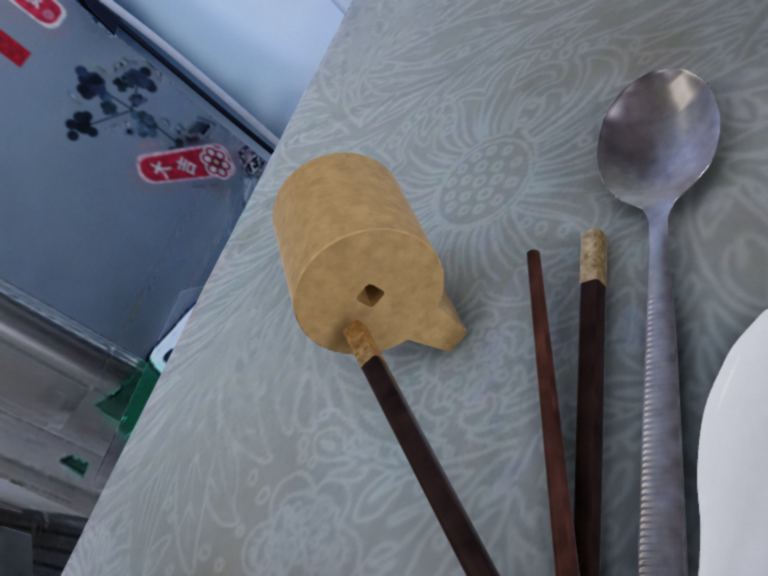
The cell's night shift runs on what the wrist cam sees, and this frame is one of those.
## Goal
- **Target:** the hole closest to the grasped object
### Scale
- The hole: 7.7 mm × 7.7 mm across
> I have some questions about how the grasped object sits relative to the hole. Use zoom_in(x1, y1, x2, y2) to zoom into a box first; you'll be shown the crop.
zoom_in(270, 250, 420, 400)
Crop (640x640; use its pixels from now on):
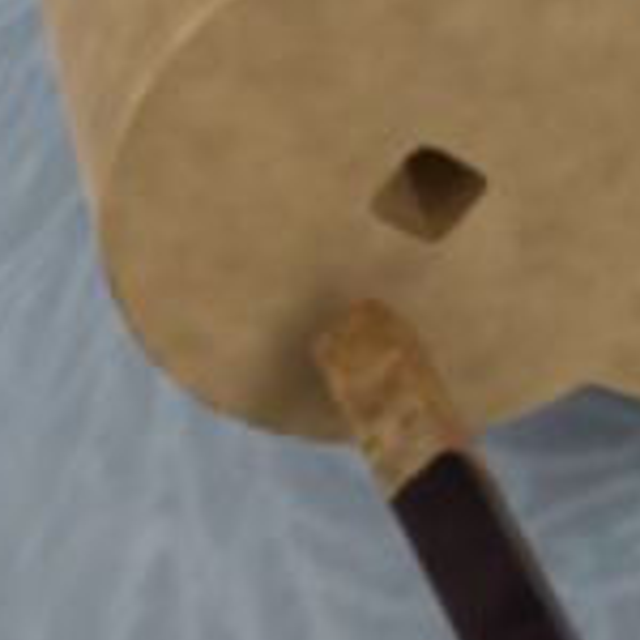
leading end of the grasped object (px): [361, 337]
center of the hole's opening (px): [429, 194]
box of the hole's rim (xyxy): [362, 140, 495, 248]
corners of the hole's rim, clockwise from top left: [422, 140], [495, 180], [435, 248], [362, 209]
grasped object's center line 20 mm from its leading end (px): [437, 481]
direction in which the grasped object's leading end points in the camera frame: [-0.31, -0.49, 0.82]
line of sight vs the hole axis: 38°
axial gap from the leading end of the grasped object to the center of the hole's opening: 6.5 mm
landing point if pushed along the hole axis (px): [345, 287]
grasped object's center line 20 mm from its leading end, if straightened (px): [417, 503]
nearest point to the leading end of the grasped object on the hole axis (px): [447, 243]
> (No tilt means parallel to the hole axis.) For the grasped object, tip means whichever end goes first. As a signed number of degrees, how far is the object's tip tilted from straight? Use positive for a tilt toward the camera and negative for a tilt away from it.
-4°
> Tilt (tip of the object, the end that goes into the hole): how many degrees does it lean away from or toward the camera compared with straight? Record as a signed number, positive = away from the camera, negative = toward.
4°
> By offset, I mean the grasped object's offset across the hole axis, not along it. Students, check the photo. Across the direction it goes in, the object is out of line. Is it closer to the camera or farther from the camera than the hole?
Farther
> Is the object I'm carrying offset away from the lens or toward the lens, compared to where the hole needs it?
It's offset away from the lens.
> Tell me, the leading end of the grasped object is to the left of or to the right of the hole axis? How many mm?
left, 8.8 mm
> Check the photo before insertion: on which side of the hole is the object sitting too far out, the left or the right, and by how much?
The left, 8.8 mm
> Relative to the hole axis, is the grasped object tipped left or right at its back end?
right
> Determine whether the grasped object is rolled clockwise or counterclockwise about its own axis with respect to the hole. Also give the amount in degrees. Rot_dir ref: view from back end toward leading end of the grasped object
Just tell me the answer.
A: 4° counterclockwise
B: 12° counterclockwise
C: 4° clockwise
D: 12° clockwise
D
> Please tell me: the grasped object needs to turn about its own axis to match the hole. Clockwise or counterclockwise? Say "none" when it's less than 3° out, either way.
counterclockwise
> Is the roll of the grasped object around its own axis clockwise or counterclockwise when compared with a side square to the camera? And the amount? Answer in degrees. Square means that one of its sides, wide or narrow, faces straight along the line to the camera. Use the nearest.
counterclockwise, 18°
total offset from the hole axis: 10.6 mm
